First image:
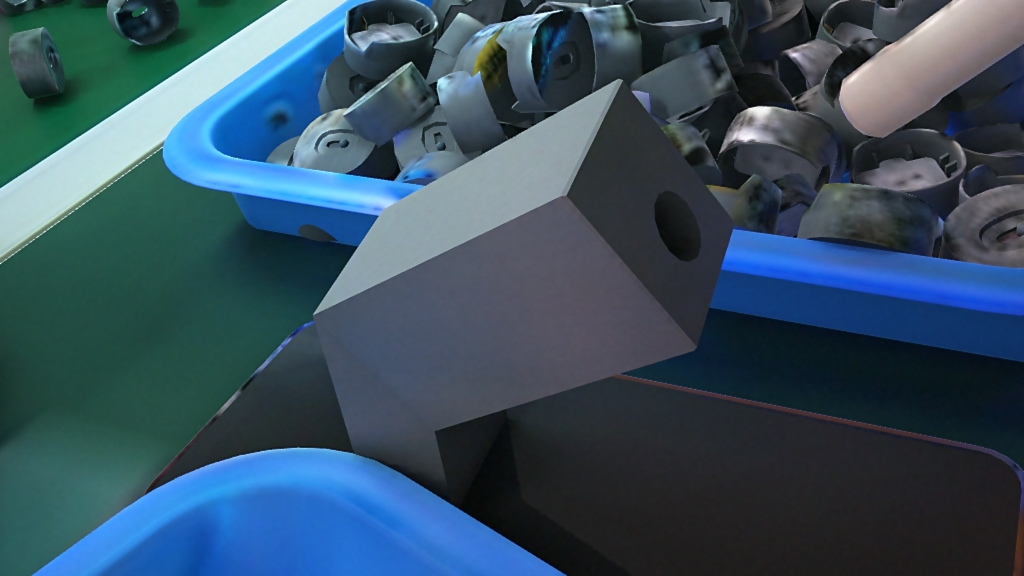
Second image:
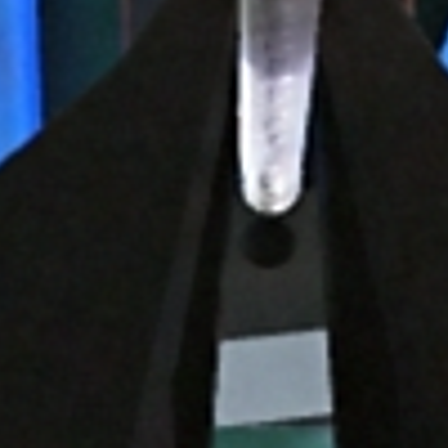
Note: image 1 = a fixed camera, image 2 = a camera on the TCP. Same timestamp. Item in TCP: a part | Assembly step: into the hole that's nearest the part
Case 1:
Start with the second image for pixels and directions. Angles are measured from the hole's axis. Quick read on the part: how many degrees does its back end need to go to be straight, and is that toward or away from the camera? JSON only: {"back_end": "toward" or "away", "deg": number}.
{"back_end": "away", "deg": 11}

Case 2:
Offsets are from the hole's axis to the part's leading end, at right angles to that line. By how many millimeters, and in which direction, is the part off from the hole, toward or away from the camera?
5 mm toward the camera

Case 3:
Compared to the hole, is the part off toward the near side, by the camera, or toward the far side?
Toward the near side, 5 mm.
